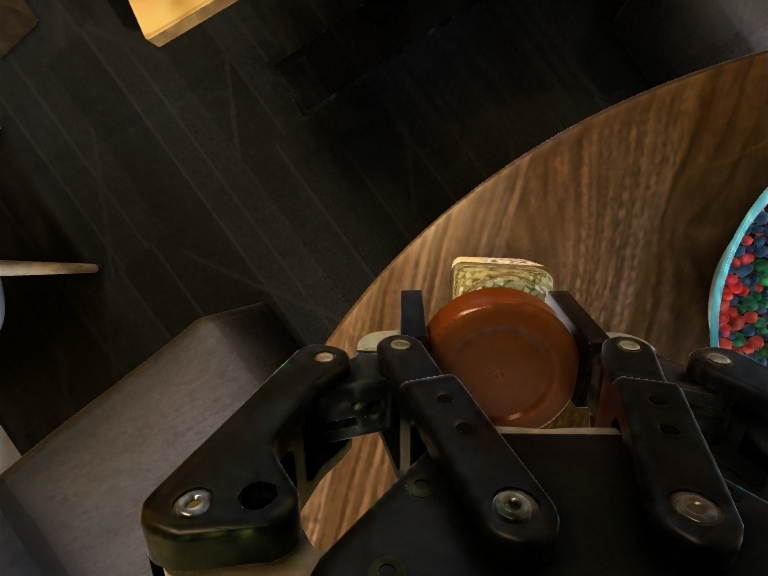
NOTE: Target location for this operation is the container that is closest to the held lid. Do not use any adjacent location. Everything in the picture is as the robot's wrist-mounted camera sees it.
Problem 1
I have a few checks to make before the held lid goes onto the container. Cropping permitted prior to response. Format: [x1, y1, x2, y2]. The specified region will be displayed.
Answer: [350, 200, 590, 440]
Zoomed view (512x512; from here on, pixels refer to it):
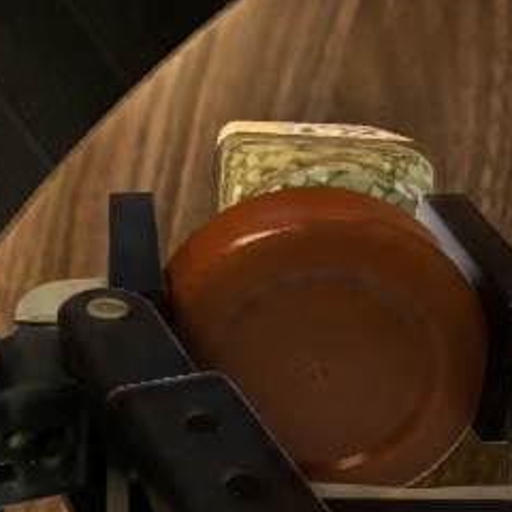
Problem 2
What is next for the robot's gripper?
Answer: Tilt the held lid's tail end 6 degrees left and 14 degrees up in the image, pivoting on its leading end. Shift the held lid 7 mm right and 4 mm up in the image. Then guide it straight on.
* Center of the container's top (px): (333, 271)
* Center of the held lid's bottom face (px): (304, 333)
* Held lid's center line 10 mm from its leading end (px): (317, 368)
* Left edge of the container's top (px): (221, 268)
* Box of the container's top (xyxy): [223, 162, 448, 378]
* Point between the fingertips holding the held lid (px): (277, 243)
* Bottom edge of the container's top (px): (331, 379)
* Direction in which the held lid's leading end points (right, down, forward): [0.04, -0.33, 0.94]
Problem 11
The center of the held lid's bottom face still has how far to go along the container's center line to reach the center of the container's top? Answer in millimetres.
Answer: Can't tell exactly when looking along the axis: roughly 26 to 45 mm. A side view would help.
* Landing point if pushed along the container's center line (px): (291, 294)
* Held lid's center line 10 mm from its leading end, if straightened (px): (310, 351)
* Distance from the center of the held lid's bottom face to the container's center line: 8 mm
